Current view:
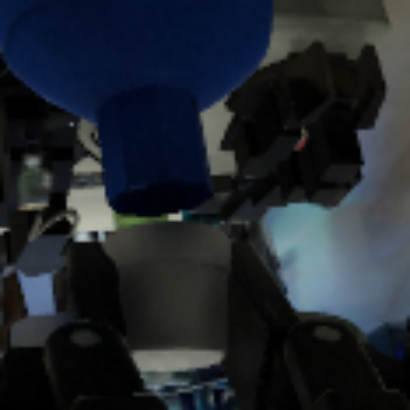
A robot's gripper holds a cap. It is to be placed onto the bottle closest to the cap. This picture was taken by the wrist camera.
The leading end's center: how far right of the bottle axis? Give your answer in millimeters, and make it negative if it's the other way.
-0.5
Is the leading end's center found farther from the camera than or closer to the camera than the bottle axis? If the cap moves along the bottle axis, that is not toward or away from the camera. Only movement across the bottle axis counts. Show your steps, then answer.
Leading end at [164, 244], bottle at [161, 199]
Gap along the axis ≈ 5.5 mm
Pushed straight on, it lands at [161, 217]
Its miss has a component of 17.5 px farther from the camera
Scale that way ≈ 1.71 px/mm
Offset = 17.5 / 1.71 = 10.2 mm
So: Farther
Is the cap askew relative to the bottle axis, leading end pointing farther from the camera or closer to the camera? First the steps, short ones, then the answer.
If it were straight, the cap would be seen about 73° from end-on
It's seen about 70° from end-on
Its back end leans 73 - 70 = 3° closer to the camera, so its leading end points farther from the camera
So: Farther
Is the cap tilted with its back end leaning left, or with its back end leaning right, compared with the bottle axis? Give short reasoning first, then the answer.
Leading end at [164, 244]
20 mm back along its center line: [169, 345]
If it were straight, that would be at [177, 345]
The difference has a component of 8.2 px left
At about 5.32 px/mm, that's 8.2 / 5.32 = 1.5 mm
Its back end leans asin(1.5 / 20) = 4° that way, so its leading end points right
So: Left
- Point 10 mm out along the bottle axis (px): [168, 251]
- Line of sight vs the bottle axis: 70°
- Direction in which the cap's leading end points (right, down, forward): [0.00, -0.96, 0.30]
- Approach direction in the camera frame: [-0.08, -0.96, 0.26]
